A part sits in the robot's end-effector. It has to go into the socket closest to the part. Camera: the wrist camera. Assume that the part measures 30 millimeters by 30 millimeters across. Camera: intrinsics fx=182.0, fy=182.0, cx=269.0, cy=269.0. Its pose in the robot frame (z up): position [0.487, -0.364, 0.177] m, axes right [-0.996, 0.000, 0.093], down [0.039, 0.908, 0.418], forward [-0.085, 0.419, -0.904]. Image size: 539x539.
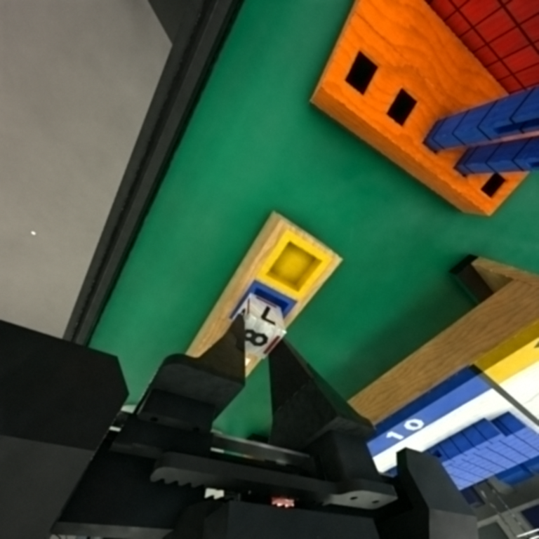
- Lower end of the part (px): [256, 312]
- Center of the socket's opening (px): [263, 309]
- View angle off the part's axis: 37°
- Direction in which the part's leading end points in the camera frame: [-0.08, -0.40, 0.91]
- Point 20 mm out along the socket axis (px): [264, 325]
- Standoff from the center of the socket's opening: 1.0 mm
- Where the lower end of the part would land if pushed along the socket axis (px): [256, 312]
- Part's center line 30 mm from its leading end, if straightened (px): [258, 339]
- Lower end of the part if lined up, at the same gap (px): [263, 310]

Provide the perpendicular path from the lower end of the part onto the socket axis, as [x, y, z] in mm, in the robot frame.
[-5.7, -2.2, 0.0]

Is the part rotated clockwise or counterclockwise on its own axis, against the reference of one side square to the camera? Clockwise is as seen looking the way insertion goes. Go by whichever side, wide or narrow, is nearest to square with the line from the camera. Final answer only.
Clockwise

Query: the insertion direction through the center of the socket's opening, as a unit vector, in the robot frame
[0.00, 0.00, -1.00]

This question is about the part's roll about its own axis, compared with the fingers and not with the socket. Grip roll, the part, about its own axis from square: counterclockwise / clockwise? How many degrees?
0°

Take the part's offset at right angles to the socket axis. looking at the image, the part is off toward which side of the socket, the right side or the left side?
the left side

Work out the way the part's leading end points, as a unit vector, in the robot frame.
[-0.01, 0.02, -1.00]

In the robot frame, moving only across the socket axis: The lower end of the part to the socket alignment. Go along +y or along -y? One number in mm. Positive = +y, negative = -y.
-2.2
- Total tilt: 1°
